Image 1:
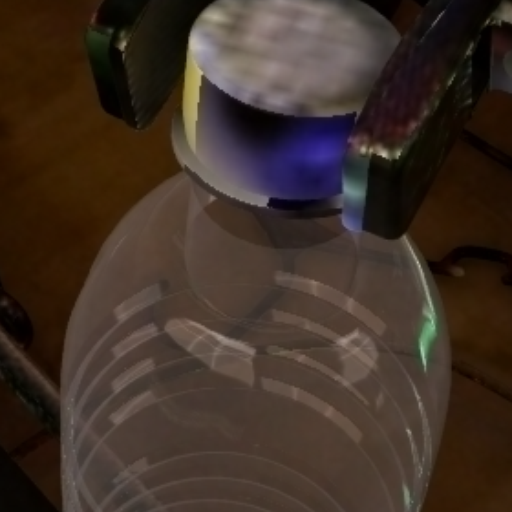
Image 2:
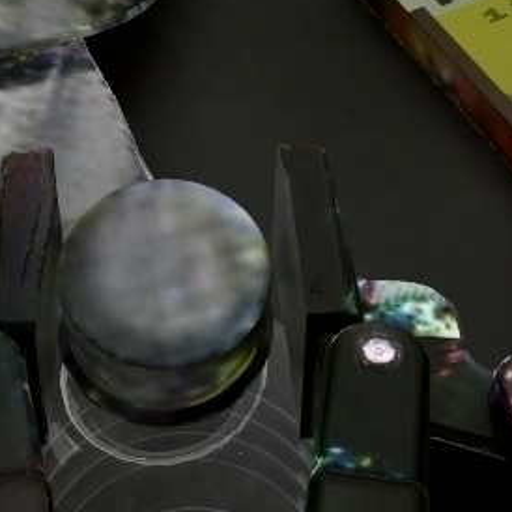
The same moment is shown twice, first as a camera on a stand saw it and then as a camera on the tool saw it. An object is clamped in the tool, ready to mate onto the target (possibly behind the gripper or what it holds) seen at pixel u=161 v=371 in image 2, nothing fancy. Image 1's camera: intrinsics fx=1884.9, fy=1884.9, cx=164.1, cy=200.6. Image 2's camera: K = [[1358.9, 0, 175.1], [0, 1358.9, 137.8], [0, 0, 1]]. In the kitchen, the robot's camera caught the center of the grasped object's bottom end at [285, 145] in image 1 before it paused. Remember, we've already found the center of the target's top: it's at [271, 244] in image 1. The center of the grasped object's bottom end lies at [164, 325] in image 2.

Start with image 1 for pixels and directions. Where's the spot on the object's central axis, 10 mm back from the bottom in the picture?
[293, 89]
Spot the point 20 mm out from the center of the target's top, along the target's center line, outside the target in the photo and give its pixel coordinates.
[284, 157]
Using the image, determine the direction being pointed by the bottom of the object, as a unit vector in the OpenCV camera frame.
[-0.08, 0.74, 0.67]
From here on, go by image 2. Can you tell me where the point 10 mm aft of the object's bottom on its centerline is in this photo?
[163, 294]
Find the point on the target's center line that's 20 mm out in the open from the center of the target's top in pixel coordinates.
[152, 298]
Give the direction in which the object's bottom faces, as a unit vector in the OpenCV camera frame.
[0.00, 0.54, 0.84]
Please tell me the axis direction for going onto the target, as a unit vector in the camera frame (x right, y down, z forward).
[0.06, 0.67, 0.74]
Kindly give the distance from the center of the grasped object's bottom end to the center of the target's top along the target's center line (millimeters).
18
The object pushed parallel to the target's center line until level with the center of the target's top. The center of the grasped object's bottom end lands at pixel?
[172, 390]
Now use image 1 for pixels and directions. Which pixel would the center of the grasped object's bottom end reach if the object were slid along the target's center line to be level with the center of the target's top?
[273, 223]
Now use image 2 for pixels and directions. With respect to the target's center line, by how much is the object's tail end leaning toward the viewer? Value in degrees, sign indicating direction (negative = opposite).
9.6
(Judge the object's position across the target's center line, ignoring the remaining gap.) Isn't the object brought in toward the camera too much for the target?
Yes
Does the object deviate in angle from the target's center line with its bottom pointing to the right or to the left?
Left
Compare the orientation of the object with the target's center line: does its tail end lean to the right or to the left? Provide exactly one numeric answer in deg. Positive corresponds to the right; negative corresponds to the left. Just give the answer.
2.5
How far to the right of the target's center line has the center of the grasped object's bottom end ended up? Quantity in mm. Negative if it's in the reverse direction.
1
